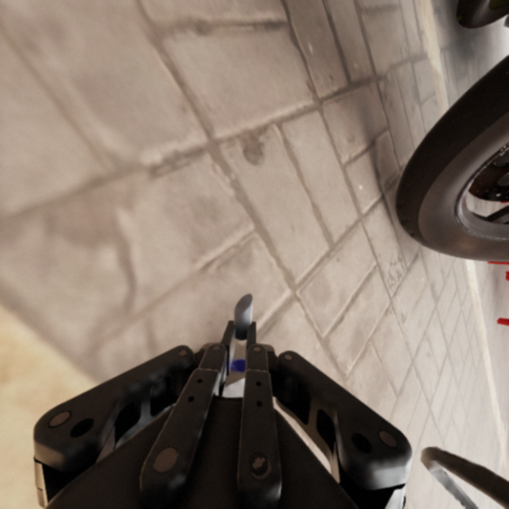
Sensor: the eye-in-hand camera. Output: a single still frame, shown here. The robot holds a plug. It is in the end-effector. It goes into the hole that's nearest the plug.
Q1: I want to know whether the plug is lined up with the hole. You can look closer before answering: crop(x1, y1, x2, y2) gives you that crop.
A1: crop(150, 270, 290, 410)
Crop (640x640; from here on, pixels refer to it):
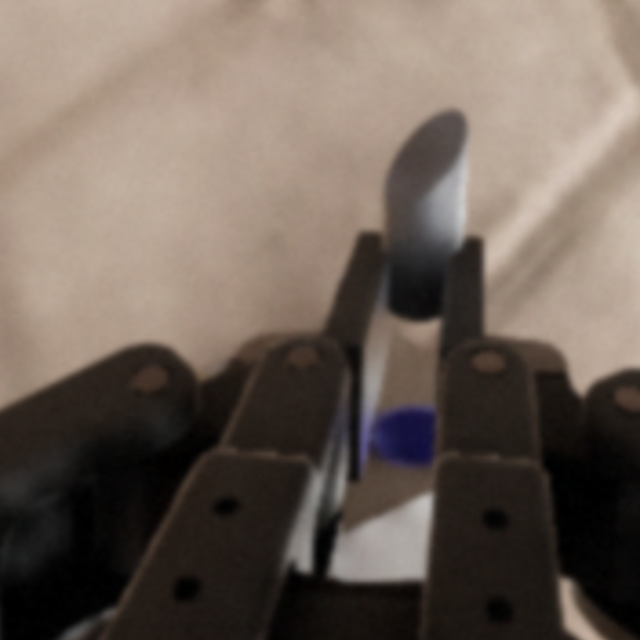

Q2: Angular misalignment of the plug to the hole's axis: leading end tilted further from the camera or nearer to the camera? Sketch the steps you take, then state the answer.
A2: If it were straight, the plug would be seen about 66° from end-on
It's seen about 55° from end-on
Its rear end leans 66 - 55 = 11° nearer to the camera, so its leading end points further from the camera
Answer: further

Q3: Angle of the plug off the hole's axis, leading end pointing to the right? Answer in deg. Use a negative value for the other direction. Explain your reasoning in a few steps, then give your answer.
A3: Leading end at (418, 303)
30 mm back along its center line: (425, 152)
If it were straight, that would be at (426, 142)
The difference has a component of 0.2 px to the left
At about 5.45 px/mm, that's 0.2 / 5.45 = 0.0 mm
Its rear end leans asin(0.0 / 30) = 0° that way
Answer: 0
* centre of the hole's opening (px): (415, 434)
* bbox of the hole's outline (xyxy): [373, 410, 457, 462]
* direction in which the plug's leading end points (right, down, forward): [-0.05, 0.99, 0.16]
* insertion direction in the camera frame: [-0.05, 1.00, -0.03]
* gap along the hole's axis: 23.1 mm
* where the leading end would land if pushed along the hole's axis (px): (412, 429)
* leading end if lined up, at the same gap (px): (421, 307)
